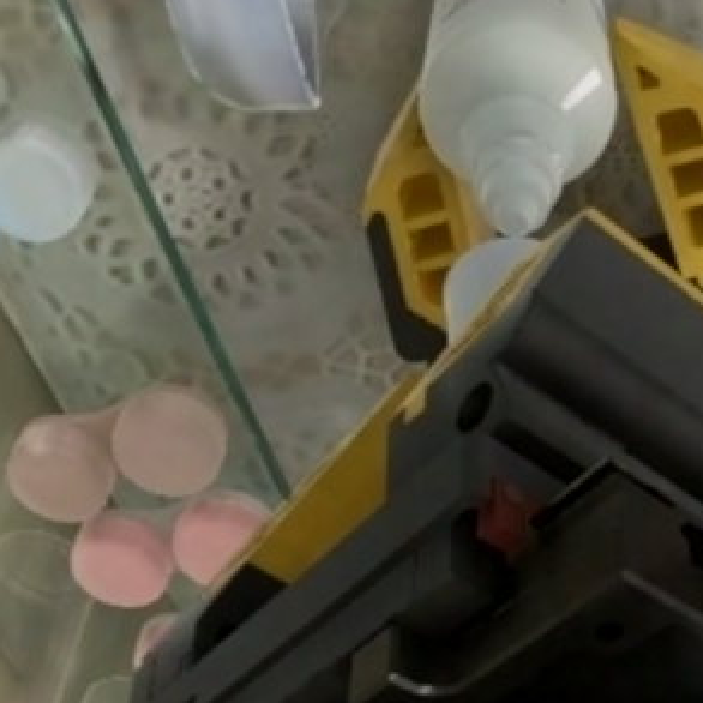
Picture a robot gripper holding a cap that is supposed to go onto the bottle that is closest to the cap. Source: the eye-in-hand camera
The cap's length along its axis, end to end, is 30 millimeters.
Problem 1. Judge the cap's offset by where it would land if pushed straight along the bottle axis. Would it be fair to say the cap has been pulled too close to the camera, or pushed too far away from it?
pushed
